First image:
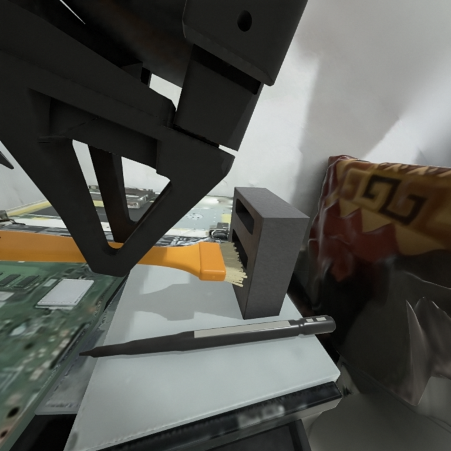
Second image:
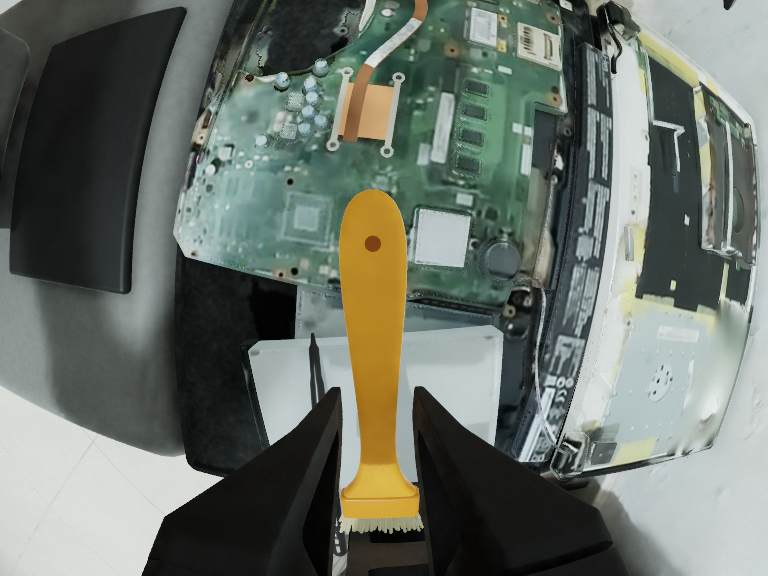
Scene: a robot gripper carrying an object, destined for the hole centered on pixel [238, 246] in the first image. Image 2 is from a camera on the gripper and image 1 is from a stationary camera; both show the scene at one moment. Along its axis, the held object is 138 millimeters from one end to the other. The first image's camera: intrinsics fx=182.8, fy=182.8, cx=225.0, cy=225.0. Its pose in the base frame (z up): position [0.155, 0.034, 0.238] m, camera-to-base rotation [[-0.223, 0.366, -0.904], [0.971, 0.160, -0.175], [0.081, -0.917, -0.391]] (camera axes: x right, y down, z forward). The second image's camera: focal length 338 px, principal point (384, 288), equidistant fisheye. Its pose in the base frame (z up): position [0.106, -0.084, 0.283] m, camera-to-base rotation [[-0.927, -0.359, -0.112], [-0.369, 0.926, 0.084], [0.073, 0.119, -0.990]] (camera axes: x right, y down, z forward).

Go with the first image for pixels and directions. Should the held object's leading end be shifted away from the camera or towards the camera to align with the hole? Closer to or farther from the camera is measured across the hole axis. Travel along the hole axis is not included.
away

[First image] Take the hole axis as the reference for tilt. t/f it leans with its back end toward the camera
true

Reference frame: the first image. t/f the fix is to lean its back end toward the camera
false

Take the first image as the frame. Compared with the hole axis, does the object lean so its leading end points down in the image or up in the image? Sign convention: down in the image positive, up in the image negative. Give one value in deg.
7

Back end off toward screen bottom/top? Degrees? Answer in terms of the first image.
Toward screen top, 7°
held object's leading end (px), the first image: (238, 261)
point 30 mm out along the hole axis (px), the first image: (196, 248)
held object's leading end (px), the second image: (381, 527)
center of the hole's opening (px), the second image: (413, 532)
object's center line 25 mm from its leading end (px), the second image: (380, 493)
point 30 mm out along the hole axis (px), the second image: (413, 486)
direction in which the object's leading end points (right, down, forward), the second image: [0.01, 0.97, 0.24]
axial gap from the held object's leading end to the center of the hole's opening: 3.5 mm
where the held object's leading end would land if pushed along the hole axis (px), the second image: (381, 532)
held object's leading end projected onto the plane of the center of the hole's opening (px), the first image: (244, 261)
